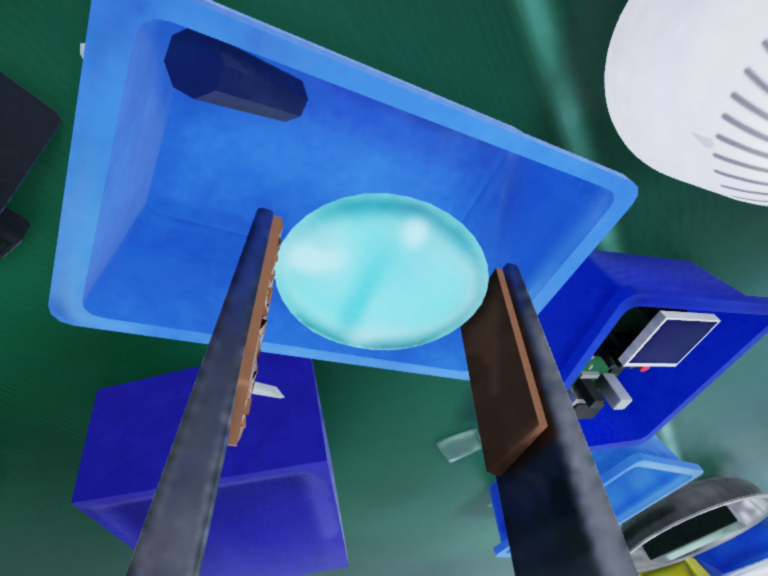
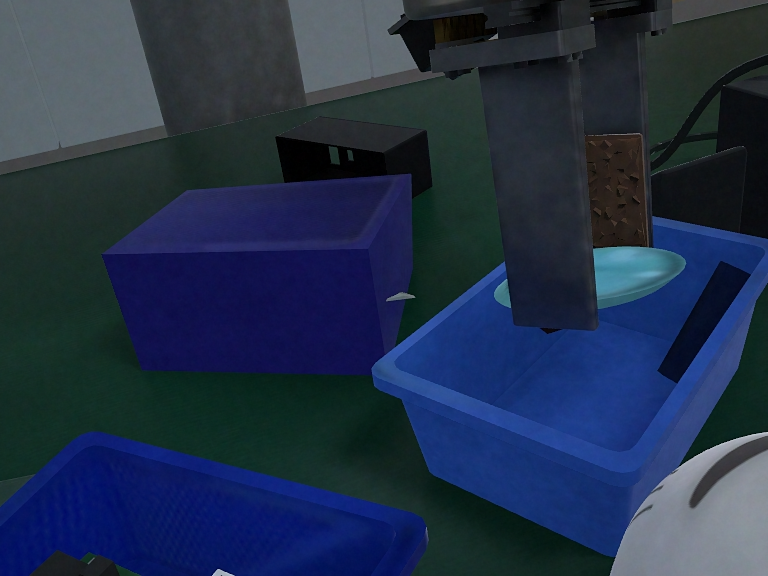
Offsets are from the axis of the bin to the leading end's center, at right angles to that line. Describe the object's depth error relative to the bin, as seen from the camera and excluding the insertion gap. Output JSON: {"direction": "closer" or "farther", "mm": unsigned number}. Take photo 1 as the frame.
{"direction": "farther", "mm": 5}

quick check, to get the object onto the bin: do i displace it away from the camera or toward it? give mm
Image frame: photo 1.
toward the camera, 5 mm

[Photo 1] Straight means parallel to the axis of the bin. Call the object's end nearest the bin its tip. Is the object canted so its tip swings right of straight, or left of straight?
Right

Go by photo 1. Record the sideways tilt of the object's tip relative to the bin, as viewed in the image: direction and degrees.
Right, 12°

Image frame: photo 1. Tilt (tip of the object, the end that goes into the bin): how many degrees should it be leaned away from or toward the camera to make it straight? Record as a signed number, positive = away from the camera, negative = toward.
3°

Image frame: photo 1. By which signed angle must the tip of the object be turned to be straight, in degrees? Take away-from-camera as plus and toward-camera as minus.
+3°
